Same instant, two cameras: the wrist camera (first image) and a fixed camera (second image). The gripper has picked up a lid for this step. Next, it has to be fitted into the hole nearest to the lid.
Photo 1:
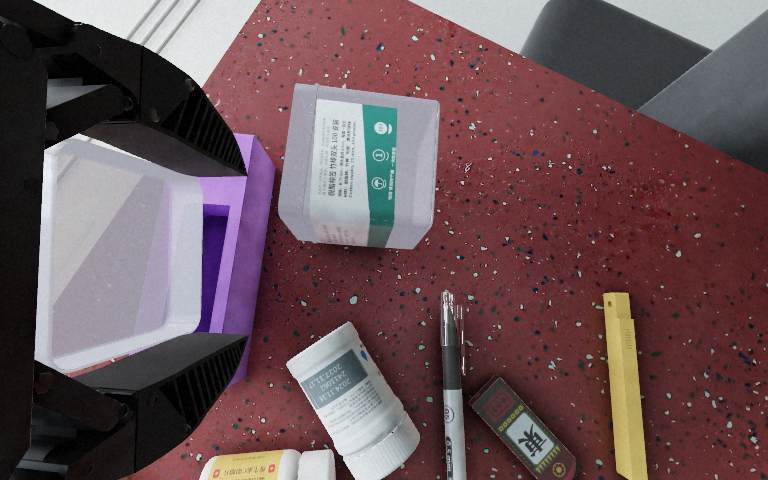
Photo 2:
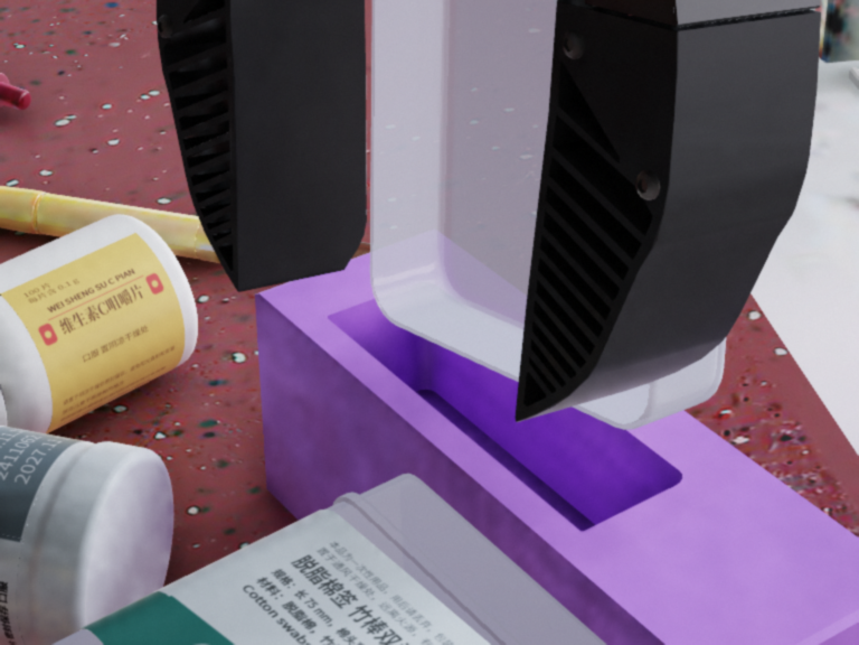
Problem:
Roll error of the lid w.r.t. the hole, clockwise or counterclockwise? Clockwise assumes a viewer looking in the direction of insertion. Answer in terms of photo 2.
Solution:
Counterclockwise

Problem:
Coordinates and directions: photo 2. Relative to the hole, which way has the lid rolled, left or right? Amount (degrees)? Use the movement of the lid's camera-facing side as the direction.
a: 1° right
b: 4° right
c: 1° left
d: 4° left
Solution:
b

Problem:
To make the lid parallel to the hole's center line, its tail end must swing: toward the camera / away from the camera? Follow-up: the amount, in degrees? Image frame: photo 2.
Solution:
Toward, 13°

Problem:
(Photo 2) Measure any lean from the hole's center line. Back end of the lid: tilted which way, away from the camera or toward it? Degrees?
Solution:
Away from the camera, 13°

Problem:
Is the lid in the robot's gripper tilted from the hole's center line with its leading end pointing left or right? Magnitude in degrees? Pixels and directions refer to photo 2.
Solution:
0°

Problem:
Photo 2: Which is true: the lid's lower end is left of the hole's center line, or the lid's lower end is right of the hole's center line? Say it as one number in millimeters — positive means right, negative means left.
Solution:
7

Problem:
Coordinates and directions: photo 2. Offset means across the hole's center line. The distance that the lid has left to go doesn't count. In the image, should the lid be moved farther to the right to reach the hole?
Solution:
No

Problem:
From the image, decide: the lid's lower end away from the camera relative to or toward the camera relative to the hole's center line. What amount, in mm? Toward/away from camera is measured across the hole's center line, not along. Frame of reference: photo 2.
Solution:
Toward, 7 mm

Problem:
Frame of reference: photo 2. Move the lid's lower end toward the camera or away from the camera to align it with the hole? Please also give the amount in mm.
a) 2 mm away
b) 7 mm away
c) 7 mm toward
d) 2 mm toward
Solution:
b
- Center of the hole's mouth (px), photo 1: (194, 277)
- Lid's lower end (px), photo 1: (185, 254)
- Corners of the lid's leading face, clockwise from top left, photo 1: (169, 187), (203, 186), (201, 322), (166, 321)
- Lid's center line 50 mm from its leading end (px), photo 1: (93, 254)
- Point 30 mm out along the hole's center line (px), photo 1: (162, 270)
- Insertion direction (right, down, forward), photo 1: [-0.03, 0.19, 0.98]
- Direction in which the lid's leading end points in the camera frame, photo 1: [0.13, 0.04, 0.99]
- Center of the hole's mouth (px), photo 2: (497, 393)
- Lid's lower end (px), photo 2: (536, 362)
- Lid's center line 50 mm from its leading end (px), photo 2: (548, 72)
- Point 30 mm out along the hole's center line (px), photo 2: (500, 247)
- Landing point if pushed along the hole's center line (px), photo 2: (534, 418)
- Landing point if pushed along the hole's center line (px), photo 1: (196, 257)

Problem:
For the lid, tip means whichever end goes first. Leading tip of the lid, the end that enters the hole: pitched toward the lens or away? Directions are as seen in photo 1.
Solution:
Toward the lens

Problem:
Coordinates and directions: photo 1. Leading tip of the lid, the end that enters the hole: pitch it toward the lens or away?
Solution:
Away
